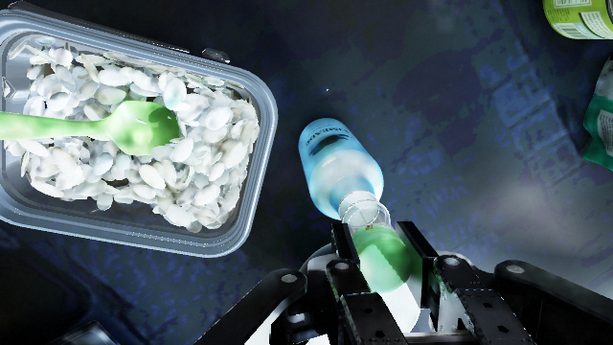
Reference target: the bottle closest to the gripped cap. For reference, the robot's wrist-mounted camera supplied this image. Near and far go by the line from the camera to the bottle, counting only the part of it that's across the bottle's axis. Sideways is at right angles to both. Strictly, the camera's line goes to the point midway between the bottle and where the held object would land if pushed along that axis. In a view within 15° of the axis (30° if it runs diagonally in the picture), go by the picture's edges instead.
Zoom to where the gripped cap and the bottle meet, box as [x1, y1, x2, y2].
[320, 200, 430, 310]
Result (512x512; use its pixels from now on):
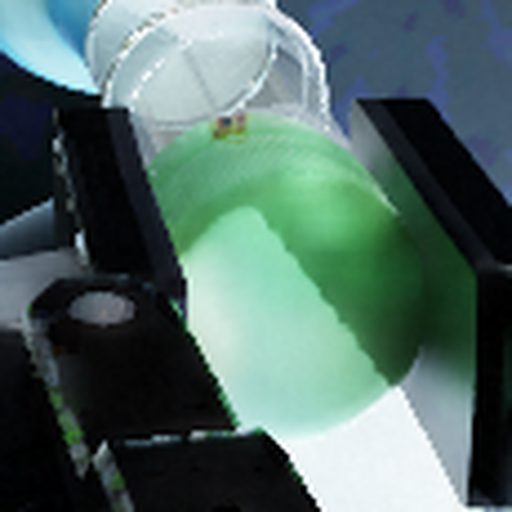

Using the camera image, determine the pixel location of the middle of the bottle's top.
[257, 191]

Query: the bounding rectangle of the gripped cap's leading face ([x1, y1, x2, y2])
[122, 112, 374, 355]

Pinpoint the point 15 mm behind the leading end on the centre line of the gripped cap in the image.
[282, 296]

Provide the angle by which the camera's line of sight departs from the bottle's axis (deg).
36°

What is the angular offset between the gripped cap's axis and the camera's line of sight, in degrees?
24°

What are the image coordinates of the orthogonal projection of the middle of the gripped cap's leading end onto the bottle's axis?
[273, 222]

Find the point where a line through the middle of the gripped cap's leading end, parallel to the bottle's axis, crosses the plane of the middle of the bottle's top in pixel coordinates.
[233, 204]

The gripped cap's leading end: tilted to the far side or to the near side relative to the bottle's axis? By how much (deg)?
far side, 13°

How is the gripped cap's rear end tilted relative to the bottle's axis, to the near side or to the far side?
near side

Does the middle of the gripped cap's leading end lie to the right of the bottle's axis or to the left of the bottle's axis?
left

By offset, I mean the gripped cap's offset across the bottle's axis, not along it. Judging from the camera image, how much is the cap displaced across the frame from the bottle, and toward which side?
3 mm toward the left
